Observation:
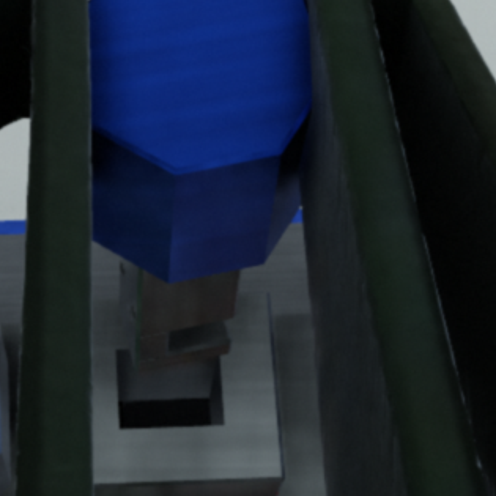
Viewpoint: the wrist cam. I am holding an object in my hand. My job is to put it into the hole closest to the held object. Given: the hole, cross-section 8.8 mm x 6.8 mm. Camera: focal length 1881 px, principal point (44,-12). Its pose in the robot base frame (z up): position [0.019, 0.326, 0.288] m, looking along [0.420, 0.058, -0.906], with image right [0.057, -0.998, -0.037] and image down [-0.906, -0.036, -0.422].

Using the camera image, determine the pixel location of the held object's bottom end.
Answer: (174,330)
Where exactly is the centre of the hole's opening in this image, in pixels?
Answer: (169,387)
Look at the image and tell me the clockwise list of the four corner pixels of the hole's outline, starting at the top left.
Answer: (115,349), (219,344), (225,425), (118,430)
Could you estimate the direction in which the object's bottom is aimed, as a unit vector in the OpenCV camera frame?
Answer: [0.03, 0.56, 0.83]
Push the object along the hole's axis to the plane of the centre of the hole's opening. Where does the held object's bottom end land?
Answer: (172,348)
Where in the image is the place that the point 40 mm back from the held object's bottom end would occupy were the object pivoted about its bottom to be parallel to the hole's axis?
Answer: (190,164)
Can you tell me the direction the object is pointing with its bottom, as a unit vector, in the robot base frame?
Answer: [-0.16, 0.00, -0.99]
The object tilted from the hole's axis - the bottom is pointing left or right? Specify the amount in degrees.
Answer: Left, 1 deg
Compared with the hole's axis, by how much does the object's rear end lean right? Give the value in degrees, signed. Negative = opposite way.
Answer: 1
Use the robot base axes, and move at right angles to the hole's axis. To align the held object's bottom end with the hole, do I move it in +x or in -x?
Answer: -x
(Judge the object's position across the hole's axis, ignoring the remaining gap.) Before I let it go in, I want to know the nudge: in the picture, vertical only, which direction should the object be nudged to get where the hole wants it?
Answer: Down
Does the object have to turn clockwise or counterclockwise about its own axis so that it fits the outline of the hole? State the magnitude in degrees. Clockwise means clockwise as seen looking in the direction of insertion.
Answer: Clockwise, 10 deg
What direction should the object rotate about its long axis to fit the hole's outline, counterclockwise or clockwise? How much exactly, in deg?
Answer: Clockwise, 10 deg
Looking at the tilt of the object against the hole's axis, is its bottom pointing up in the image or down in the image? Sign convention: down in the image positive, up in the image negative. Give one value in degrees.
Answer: 9
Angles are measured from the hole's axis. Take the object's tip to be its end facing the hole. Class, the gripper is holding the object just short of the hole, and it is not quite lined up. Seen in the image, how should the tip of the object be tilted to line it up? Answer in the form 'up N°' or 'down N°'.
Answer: up 9°
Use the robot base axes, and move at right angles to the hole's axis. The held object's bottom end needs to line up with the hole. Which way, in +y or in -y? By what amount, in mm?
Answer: +y, 0.2 mm
